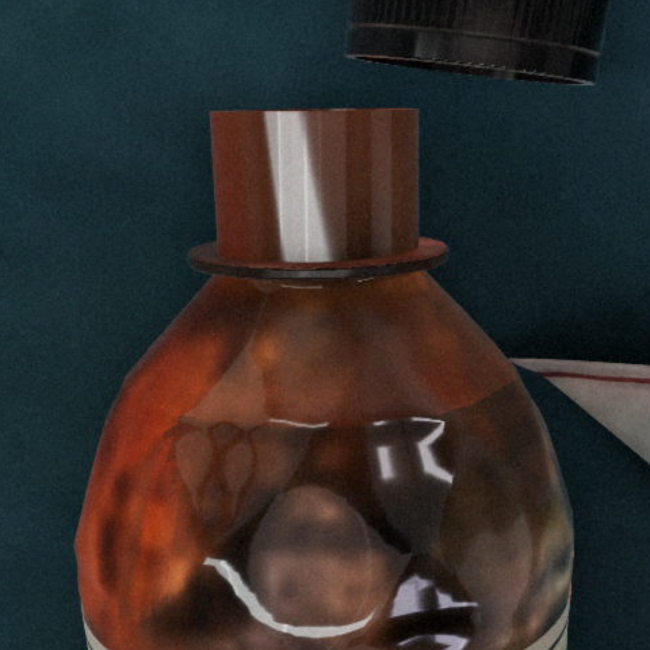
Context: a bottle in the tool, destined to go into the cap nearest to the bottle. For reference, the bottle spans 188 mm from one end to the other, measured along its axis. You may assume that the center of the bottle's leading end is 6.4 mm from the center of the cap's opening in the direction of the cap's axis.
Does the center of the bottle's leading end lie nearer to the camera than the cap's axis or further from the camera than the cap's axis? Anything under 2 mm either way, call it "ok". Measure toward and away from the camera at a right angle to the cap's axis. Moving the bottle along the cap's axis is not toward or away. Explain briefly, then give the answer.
Leading end at (314, 109), cap at (469, 70)
Gap along the axis ≈ 6.4 mm
Pushed straight in, it lands at (319, 53)
Its miss has a component of 0.1 px further from the camera
Scale that way ≈ 0.29 px/mm
Offset = 0.1 / 0.29 = 0.3 mm
Answer: ok
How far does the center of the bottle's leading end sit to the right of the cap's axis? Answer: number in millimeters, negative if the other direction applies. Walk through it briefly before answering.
Leading end at (314, 109), cap at (469, 70)
Gap along the axis ≈ 6.4 mm
Pushed straight in, it lands at (319, 53)
Its miss has a component of 150.8 px to the left
Scale that way ≈ 8.45 px/mm
Offset = 150.8 / 8.45 = 17.8 mm
Answer: -17.8
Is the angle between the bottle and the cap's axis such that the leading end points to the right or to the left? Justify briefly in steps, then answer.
Leading end at (314, 109)
50 mm back along its center line: (327, 497)
If it were straight, that would be at (281, 495)
The difference has a component of 45.4 px to the right
At about 7.45 px/mm, that's 45.4 / 7.45 = 6.1 mm
Its back end leans asin(6.1 / 50) = 7° that way, so its leading end points to the left
Answer: Left
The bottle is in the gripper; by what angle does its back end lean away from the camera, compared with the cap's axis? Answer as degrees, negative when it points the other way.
0
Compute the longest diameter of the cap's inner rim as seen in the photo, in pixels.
231 px
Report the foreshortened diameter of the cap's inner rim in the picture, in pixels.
8 px
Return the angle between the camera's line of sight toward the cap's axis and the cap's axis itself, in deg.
88°
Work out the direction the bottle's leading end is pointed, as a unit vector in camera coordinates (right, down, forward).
[-0.01, -0.95, -0.30]
